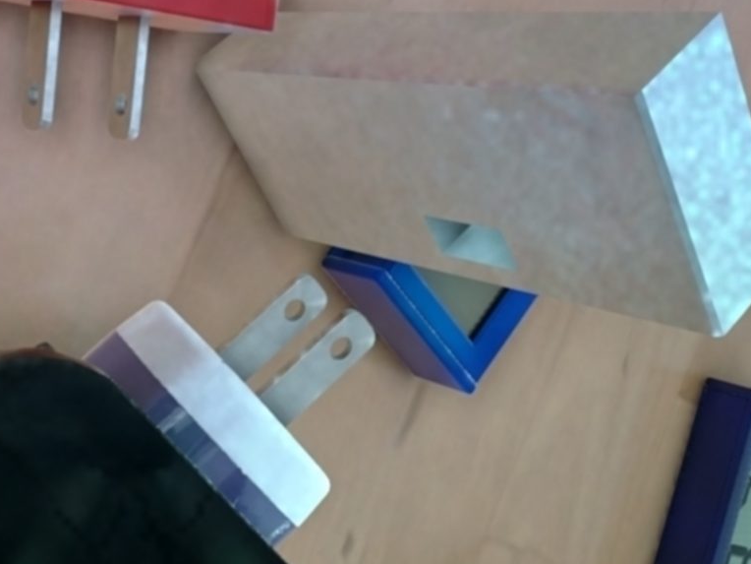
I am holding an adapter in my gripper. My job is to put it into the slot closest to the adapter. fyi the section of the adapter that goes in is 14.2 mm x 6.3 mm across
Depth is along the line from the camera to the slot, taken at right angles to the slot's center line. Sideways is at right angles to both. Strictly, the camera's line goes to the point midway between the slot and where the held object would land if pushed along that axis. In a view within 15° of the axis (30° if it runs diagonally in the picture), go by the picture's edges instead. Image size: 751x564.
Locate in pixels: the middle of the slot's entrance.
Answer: [469, 242]
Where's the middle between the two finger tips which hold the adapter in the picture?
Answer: [102, 474]
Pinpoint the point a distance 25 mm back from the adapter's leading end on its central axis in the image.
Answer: [197, 435]
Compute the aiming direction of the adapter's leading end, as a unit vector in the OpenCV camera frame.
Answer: [0.73, -0.67, 0.12]
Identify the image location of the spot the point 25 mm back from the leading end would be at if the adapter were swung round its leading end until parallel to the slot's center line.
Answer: [203, 433]
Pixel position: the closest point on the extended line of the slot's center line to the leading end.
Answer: [376, 334]
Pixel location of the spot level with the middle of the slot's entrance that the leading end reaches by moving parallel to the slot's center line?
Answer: [435, 212]
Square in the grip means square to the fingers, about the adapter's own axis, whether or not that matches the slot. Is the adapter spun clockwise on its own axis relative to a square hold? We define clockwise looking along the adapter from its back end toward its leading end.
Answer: Yes
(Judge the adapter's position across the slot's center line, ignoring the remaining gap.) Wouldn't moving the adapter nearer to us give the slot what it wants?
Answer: Yes
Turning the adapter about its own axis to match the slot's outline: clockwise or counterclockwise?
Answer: Counterclockwise
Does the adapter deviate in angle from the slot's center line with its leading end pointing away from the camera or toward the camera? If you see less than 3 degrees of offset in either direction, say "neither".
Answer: Toward
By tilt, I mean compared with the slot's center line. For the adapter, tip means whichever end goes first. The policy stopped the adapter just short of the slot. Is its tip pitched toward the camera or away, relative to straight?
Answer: Its tip is pitched toward the camera.
